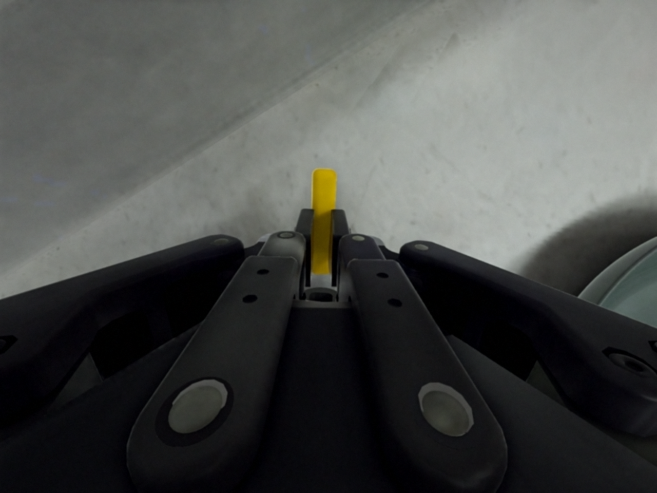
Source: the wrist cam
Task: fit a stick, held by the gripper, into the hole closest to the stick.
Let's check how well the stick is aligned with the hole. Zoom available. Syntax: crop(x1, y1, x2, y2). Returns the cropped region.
crop(240, 170, 410, 340)
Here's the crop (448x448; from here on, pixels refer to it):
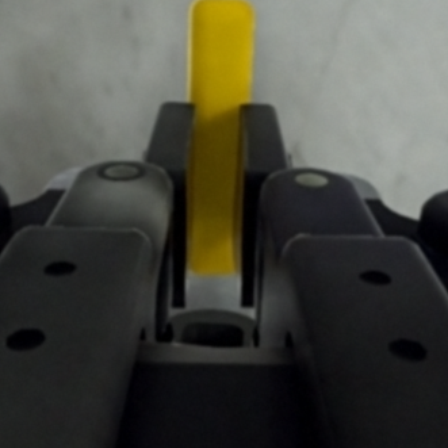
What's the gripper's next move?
Turn the stick 11° clockwise, as seen from its back end. Then push it straight in.
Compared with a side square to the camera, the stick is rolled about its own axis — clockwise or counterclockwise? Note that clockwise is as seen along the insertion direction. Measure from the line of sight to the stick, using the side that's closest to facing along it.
counterclockwise
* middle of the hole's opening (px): (211, 339)
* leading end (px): (212, 267)
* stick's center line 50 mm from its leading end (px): (221, 12)
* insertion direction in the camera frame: [-0.04, 0.94, 0.35]
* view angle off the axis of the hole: 58°
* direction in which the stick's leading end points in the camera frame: [-0.04, 0.94, 0.34]
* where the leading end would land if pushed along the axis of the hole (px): (210, 339)
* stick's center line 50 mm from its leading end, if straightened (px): (220, 12)
